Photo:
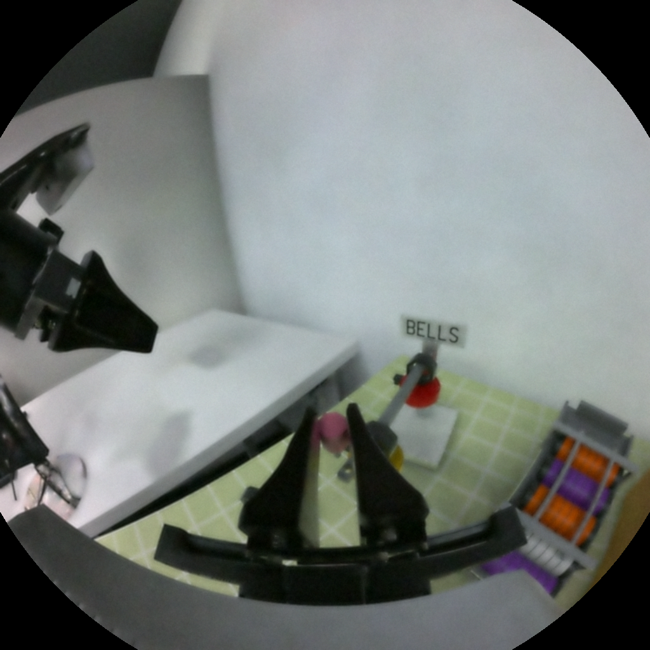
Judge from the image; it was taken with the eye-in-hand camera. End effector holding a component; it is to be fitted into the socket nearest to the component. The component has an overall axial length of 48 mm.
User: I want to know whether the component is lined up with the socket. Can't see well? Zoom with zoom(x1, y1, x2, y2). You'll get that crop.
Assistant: zoom(280, 390, 380, 490)
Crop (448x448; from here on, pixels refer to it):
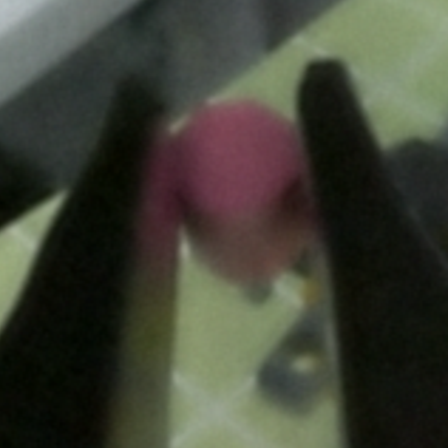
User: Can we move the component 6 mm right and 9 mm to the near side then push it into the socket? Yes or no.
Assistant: No. Swing the component's rear end 15° to the far side, pivoting on its bottom. Then make that move, and push it straight in.
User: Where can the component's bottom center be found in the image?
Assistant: [259, 300]
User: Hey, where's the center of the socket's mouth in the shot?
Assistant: [305, 351]
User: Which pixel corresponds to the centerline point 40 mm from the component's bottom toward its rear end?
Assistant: [238, 184]
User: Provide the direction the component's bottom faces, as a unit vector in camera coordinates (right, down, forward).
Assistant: [0.10, 0.77, 0.63]
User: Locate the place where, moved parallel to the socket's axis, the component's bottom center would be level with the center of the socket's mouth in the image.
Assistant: [260, 310]
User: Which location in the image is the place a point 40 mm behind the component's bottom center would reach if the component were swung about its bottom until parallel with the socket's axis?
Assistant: [229, 120]
